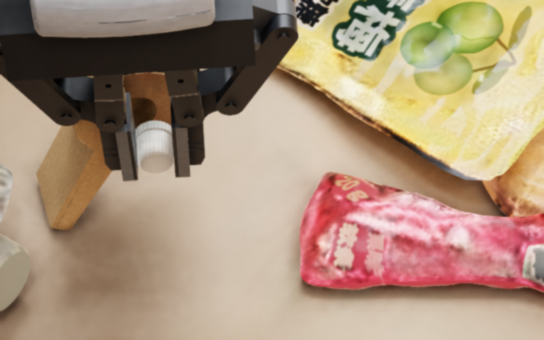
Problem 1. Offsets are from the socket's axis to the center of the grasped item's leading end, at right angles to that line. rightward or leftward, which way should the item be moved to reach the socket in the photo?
leftward
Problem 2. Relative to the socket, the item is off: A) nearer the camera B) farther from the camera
B
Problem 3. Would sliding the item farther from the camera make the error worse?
Yes
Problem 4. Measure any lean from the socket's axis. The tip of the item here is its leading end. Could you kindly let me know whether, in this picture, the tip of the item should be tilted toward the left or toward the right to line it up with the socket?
The tip should be tilted toward the left.
